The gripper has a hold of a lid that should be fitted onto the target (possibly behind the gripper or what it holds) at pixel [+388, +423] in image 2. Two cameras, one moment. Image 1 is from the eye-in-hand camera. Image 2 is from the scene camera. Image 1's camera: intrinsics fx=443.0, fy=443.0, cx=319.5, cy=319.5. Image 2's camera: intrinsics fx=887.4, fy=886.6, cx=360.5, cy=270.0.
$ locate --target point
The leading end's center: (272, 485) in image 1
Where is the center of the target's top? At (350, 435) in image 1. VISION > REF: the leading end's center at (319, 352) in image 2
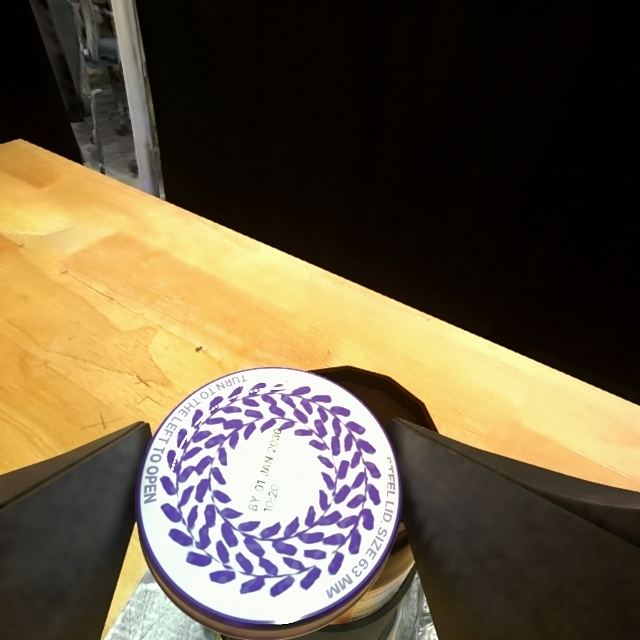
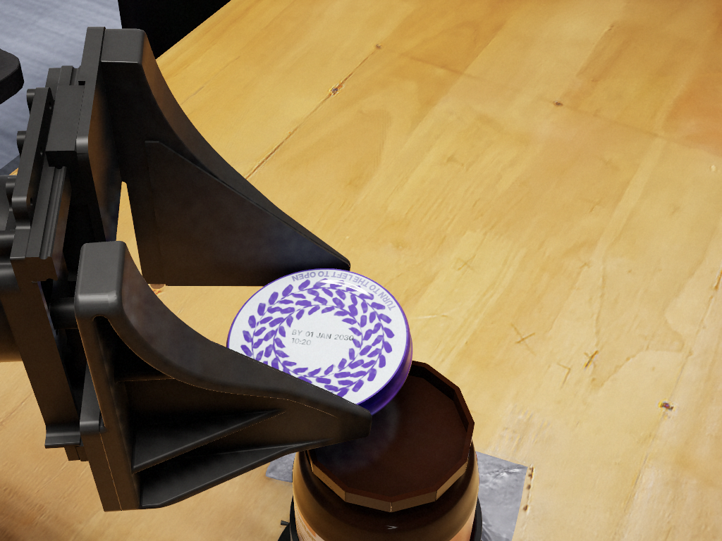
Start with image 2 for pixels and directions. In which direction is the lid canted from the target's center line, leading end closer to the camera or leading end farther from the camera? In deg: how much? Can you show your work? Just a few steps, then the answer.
If it were straight, the lid would be seen about 38° from end-on
It's seen about 36° from end-on
Its tail end leans 38 - 36 = 2° closer to the camera, so its leading end points farther from the camera
Answer: 2 deg farther
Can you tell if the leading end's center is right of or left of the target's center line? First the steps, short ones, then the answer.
Leading end at (319, 352), target at (388, 423)
Gap along the axis ≈ 11.6 mm
Pushed straight on, it lands at (321, 371)
Its miss has a component of 67.2 px left
Scale that way ≈ 2.77 px/mm
Offset = 67.2 / 2.77 = 24.3 mm
Answer: left
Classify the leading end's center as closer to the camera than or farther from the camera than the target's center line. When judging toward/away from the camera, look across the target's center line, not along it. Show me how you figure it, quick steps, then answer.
Image 2: leading end at (319, 352), target at (388, 423)
Image 1: leading end at (272, 485), target at (350, 435)
Let g be the gap along the axis, d the offset away from image 2's camera, and s the offset to the right in image 2
s ≈ -24.2 mm
In image 2 it looks 24.1 mm out along the axis: 0.54 g + 0.84 d + 0.06 s = 24.1
In image 1 it looks -17.6 mm out along the axis: 0.55 g - 0.19 d + 0.81 s = -17.6
Solving: g = 11.6 mm, d = 23.0 mm
Answer: farther
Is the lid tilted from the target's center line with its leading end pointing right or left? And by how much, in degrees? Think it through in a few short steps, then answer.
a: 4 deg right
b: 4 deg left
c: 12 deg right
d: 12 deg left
Leading end at (319, 352)
10 mm back along its center line: (317, 335)
If it were straight, that would be at (318, 334)
The difference has a component of 1.9 px left
At about 2.85 px/mm, that's 1.9 / 2.85 = 0.7 mm
Its tail end leans asin(0.7 / 10) = 4° that way, so its leading end points right
Answer: a
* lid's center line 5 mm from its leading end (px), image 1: (273, 477)
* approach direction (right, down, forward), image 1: [-0.08, 0.73, 0.68]
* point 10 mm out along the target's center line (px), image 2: (389, 407)
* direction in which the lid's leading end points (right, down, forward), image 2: [0.07, 0.65, 0.76]
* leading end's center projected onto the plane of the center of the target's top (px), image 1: (272, 505)
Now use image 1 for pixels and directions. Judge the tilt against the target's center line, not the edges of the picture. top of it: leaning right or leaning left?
right
